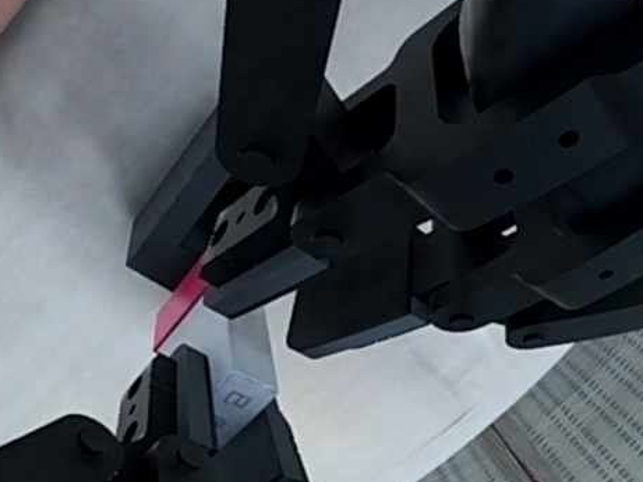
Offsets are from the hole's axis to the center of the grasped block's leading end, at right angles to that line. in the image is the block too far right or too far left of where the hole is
too far left

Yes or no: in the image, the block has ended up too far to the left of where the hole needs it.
Yes

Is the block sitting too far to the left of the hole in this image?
Yes

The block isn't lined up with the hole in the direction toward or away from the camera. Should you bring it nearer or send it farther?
Nearer

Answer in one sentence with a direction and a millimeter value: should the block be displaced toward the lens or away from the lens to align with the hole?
It should be displaced 23.2 mm toward the lens.

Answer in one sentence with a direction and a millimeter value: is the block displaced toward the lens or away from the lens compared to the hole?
It is displaced 23.2 mm away from the lens.

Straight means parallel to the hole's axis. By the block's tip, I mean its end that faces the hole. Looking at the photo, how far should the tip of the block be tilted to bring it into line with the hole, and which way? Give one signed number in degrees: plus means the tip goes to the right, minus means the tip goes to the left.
-2°

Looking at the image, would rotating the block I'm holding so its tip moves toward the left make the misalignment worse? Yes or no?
No
